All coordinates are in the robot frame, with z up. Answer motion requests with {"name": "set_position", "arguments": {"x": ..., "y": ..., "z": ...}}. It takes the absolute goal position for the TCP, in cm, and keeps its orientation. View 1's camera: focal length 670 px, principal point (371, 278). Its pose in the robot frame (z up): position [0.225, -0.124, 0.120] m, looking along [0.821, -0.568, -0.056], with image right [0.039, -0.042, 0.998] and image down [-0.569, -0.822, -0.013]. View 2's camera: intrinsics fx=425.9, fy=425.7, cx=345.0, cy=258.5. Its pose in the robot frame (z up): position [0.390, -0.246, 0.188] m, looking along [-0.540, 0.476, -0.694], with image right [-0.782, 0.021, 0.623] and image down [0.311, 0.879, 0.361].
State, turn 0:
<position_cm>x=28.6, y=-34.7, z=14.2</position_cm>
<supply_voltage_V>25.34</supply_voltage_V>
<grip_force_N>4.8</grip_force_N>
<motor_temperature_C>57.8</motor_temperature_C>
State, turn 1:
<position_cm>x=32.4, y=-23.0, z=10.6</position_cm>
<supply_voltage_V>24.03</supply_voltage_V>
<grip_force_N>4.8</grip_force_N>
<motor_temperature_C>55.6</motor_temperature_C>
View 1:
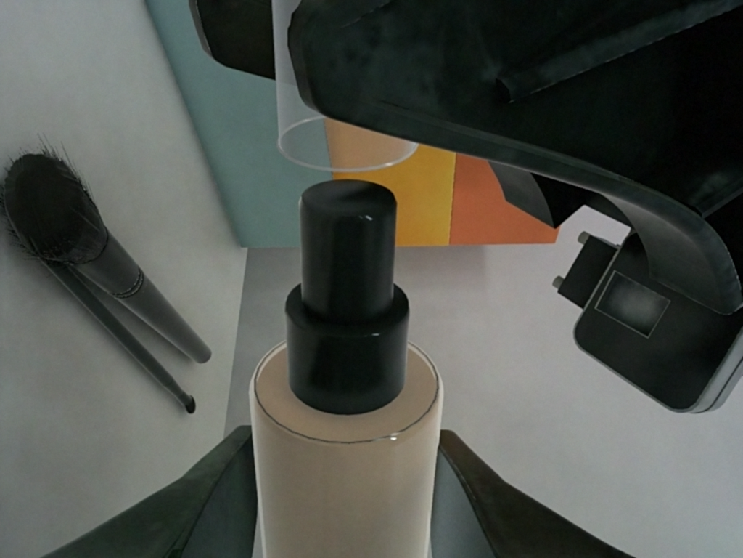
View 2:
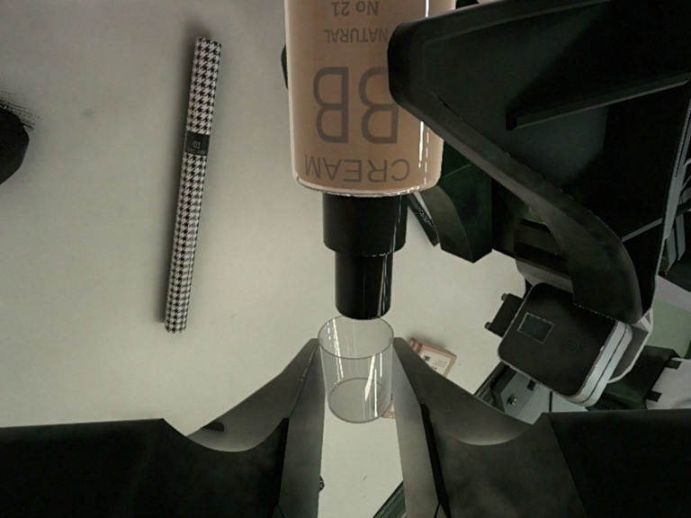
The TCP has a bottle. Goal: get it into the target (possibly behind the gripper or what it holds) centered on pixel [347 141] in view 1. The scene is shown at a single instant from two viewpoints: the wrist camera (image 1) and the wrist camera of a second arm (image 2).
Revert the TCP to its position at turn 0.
{"name": "set_position", "arguments": {"x": 28.6, "y": -34.7, "z": 14.2}}
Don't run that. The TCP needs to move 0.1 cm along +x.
{"name": "set_position", "arguments": {"x": 32.5, "y": -23.0, "z": 10.6}}
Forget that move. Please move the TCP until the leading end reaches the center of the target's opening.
{"name": "set_position", "arguments": {"x": 32.7, "y": -22.2, "z": 10.6}}
